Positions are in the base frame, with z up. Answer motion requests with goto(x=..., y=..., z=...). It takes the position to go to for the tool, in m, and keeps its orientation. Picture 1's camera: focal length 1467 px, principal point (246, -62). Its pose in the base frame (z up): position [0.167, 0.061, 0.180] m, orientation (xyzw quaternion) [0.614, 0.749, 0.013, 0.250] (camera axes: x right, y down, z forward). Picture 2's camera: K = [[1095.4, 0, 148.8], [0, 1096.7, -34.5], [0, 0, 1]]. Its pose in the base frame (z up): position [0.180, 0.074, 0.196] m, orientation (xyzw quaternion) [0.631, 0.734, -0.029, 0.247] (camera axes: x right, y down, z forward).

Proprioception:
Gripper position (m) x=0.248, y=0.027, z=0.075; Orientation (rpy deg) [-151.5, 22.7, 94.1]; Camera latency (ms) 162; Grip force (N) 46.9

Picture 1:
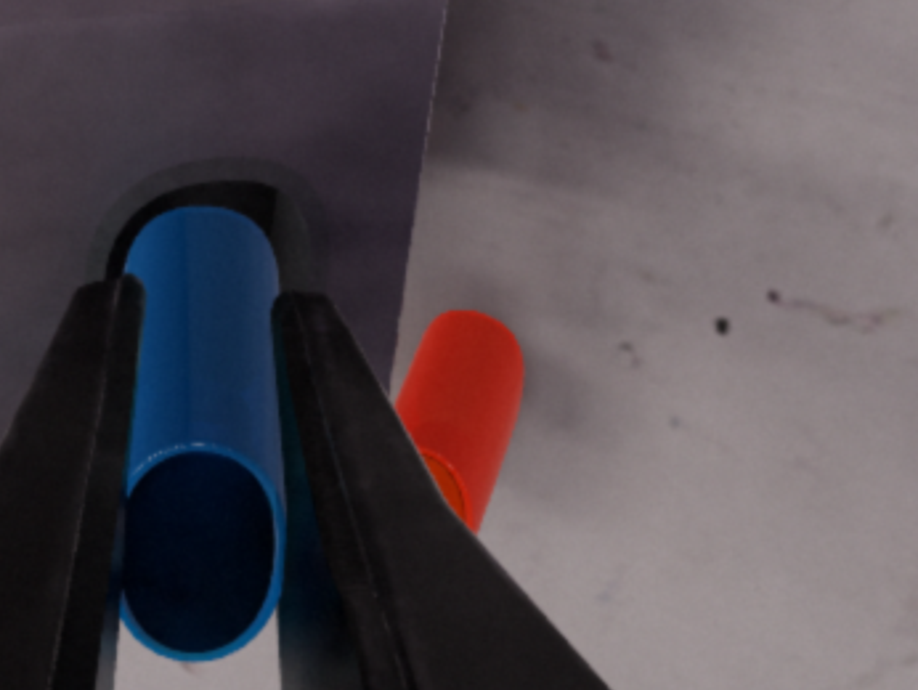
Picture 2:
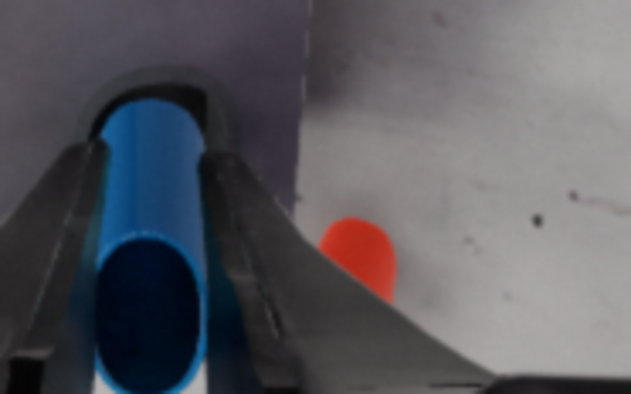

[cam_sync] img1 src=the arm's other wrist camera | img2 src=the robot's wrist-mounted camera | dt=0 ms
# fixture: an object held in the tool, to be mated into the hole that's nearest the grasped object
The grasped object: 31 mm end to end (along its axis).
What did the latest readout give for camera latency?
162 ms
